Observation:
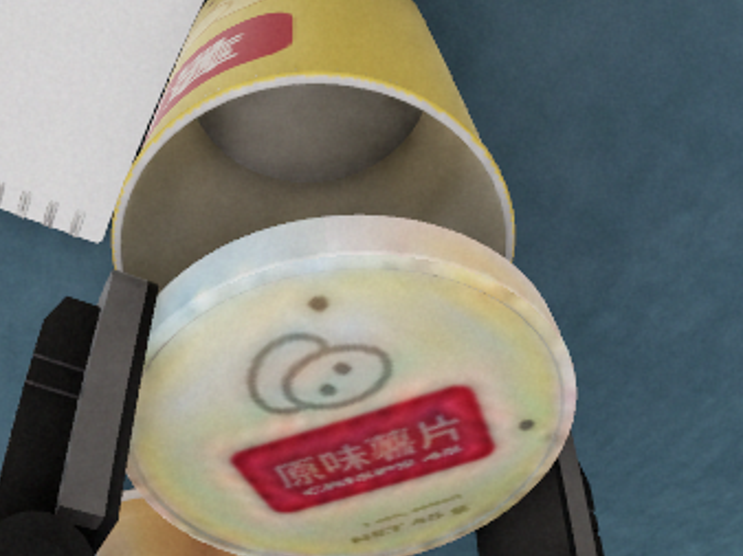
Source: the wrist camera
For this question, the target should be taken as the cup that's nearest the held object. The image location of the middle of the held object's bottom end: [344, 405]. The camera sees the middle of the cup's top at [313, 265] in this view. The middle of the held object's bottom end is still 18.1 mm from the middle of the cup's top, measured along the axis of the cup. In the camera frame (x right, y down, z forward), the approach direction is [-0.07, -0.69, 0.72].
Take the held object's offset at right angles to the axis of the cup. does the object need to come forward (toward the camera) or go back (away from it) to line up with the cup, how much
forward, 14.5 mm
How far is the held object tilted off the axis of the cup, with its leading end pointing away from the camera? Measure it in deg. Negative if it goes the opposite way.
1
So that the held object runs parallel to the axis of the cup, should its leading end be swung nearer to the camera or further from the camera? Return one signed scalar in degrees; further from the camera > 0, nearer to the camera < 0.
-1
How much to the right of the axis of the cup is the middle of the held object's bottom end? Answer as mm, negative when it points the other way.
3.8
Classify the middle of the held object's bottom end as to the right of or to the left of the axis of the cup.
right
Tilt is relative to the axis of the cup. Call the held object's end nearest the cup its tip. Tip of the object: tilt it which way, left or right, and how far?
2° to the right
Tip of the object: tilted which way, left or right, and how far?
2° to the left
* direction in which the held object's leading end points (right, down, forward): [-0.10, -0.68, 0.73]
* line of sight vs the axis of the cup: 37 degrees
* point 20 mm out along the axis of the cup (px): [316, 349]
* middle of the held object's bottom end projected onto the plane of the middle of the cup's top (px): [339, 329]
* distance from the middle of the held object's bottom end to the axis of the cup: 15.0 mm
